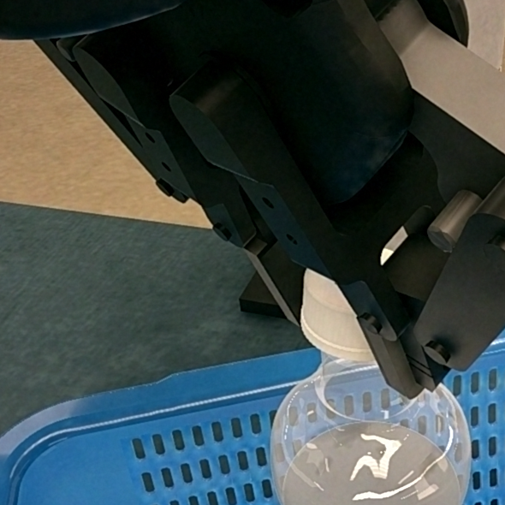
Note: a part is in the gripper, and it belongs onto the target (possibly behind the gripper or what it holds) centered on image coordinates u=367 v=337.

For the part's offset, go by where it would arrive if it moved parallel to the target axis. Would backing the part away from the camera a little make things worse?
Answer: No
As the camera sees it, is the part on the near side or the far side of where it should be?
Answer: the near side
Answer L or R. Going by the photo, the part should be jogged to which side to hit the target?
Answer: R
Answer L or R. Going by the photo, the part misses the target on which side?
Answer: L
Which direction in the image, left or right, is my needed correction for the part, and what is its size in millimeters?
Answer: Right, 1.8 mm
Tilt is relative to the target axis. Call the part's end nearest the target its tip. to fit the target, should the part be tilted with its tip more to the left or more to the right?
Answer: right
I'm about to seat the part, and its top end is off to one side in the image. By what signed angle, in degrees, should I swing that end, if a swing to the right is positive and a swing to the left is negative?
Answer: -4°
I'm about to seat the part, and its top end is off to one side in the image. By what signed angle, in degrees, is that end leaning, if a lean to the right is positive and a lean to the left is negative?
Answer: 4°
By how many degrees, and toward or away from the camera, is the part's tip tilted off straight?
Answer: 2 degrees, toward the camera.
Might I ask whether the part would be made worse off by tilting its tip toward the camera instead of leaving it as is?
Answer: Yes
